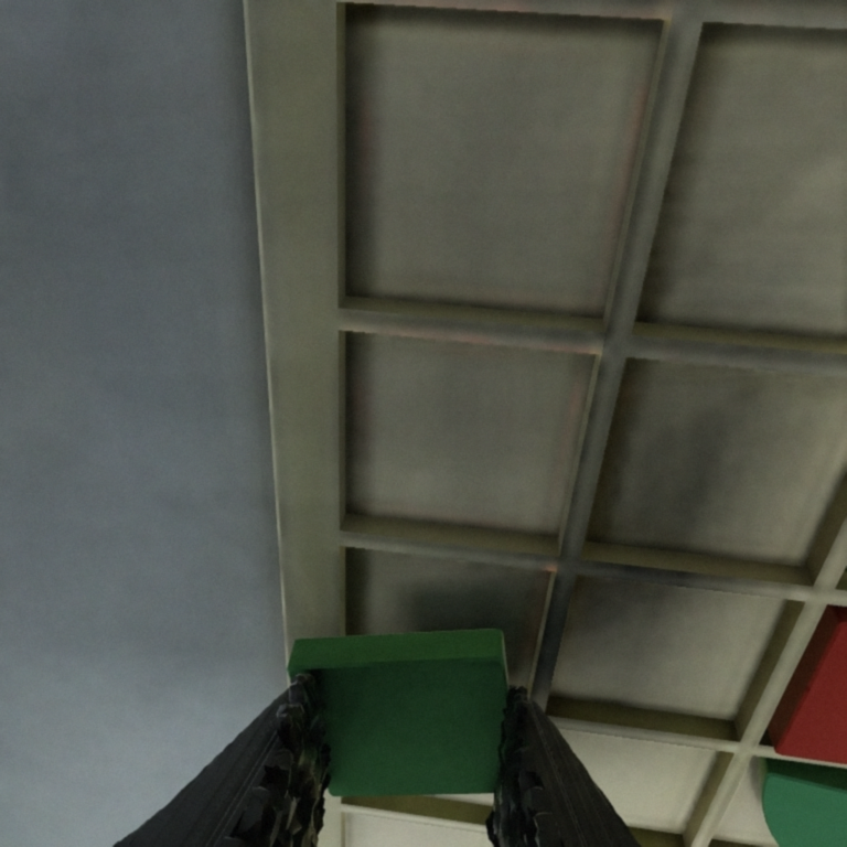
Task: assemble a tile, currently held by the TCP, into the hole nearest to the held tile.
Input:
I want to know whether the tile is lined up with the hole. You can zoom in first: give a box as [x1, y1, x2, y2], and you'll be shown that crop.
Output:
[200, 357, 690, 847]
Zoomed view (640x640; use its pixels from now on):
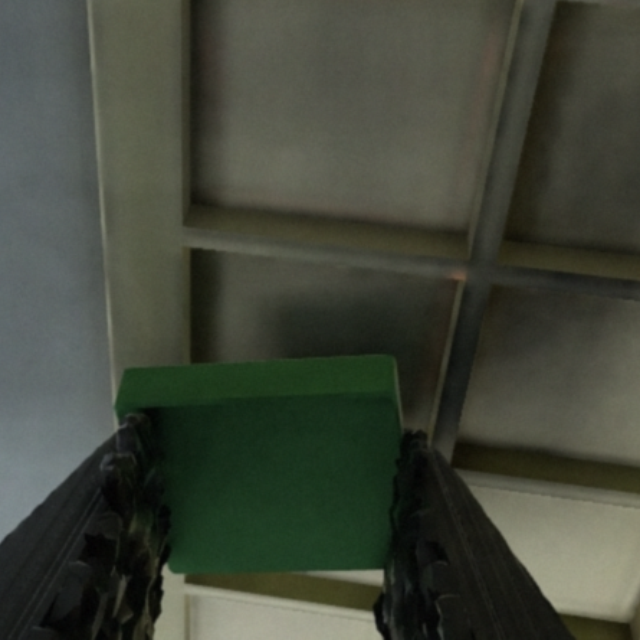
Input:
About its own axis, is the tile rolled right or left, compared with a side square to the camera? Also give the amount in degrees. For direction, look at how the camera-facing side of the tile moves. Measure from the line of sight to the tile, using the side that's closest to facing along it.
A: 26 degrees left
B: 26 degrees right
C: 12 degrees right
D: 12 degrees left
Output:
D
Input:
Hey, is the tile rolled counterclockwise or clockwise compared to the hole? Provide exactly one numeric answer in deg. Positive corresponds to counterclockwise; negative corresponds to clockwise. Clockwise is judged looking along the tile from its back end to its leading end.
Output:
11
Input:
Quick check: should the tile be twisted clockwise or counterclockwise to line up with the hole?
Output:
clockwise
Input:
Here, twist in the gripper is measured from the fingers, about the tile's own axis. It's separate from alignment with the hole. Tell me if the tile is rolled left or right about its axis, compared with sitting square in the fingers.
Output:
left
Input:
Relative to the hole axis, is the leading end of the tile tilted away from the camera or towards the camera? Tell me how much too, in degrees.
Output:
1 degree away
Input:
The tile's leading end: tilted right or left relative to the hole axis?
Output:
left
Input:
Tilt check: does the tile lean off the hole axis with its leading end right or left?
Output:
left
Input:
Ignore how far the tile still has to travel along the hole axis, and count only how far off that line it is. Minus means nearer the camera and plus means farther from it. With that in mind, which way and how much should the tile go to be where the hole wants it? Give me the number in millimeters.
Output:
-5.6 mm
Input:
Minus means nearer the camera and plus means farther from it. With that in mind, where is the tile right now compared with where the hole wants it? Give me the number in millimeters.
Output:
+5.6 mm
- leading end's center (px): (276, 450)
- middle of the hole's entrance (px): (312, 362)
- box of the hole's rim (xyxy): [179, 243, 466, 466]
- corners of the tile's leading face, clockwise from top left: (122, 365), (394, 352), (415, 527), (177, 533)
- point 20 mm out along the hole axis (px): (286, 541)
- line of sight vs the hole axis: 48 degrees
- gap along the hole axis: 7.0 mm
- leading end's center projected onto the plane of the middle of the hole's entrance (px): (285, 395)
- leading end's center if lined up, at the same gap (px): (304, 417)
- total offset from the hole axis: 6.0 mm
